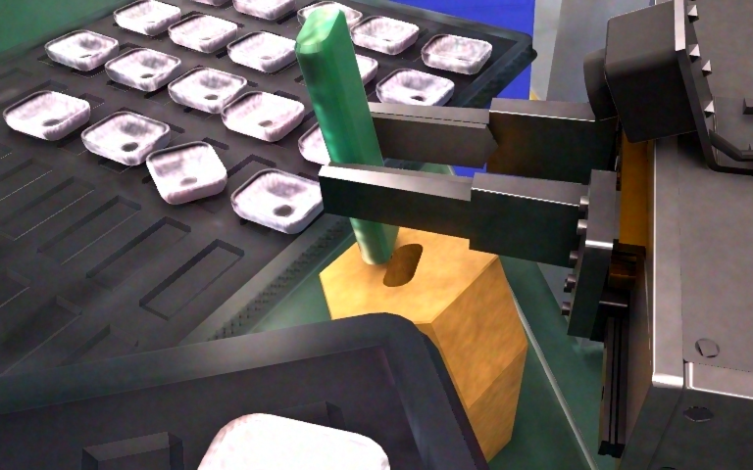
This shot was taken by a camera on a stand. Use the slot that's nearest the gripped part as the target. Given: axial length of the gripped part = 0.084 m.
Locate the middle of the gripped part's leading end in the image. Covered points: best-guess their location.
[382, 244]
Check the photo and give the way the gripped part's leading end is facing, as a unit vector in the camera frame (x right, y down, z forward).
[0.20, 0.68, 0.70]
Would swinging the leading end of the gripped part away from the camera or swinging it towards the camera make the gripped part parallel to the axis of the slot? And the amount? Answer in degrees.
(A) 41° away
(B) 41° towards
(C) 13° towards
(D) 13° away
C
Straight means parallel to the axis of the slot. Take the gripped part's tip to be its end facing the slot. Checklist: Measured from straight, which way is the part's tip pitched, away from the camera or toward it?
The tip is pitched 13° away from the camera.
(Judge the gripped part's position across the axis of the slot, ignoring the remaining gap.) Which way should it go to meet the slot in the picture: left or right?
Right
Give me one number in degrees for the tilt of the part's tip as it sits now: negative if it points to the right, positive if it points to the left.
+5°
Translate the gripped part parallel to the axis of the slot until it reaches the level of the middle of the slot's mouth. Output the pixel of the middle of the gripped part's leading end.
[386, 253]
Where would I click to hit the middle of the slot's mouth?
[403, 264]
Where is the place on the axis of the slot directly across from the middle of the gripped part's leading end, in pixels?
[399, 255]
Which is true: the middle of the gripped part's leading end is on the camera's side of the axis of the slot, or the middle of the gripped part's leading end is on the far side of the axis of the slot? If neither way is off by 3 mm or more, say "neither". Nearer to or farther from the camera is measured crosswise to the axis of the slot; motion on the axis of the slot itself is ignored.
far side
